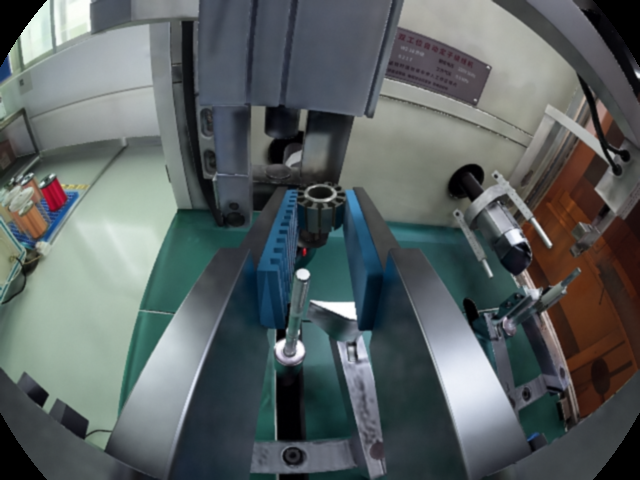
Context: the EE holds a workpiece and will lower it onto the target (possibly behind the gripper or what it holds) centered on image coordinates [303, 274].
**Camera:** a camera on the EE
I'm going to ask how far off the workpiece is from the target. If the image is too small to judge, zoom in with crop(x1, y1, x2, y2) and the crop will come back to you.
crop(250, 170, 380, 300)
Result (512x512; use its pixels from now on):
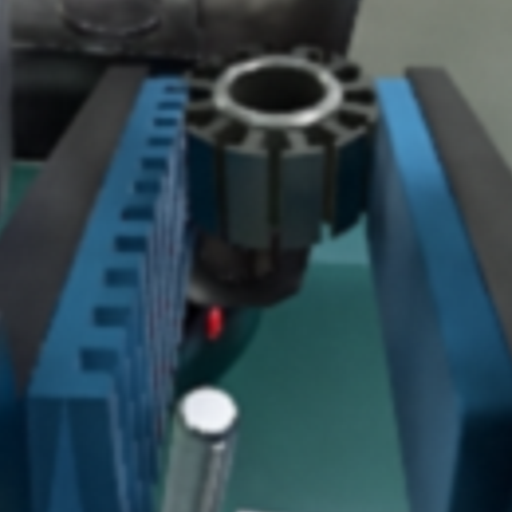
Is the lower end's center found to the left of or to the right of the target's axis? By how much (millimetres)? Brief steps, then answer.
Lower end at (276, 193), target at (209, 409)
Gap along the axis ≈ 31.7 mm
Pushed straight on, it lands at (233, 396)
Its miss has a component of 21.8 px to the right
Scale that way ≈ 8.83 px/mm
Offset = 21.8 / 8.83 = 2.5 mm
So: right, 2.5 mm
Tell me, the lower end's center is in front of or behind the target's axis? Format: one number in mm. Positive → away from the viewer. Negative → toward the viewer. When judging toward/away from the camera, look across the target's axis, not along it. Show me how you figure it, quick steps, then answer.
Lower end at (276, 193), target at (209, 409)
Gap along the axis ≈ 31.7 mm
Pushed straight on, it lands at (233, 396)
Its miss has a component of 18.0 px away from the viewer
Scale that way ≈ 7.2 px/mm
Offset = 18.0 / 7.2 = 2.5 mm
So: 2.5
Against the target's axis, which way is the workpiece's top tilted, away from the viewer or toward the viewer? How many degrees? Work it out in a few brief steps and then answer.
If it were straight, the workpiece would be seen about 48° from end-on
It's seen about 52° from end-on
Its top leans 52 - 48 = 4° away from the viewer, so its lower end points toward the viewer
So: away, 4°
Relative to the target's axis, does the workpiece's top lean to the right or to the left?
left
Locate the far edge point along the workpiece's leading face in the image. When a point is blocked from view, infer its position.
(287, 138)
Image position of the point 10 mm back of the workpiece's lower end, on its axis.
(276, 100)
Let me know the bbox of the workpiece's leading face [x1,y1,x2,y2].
[180, 138, 373, 258]
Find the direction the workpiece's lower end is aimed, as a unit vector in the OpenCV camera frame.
[0.00, 0.73, 0.68]
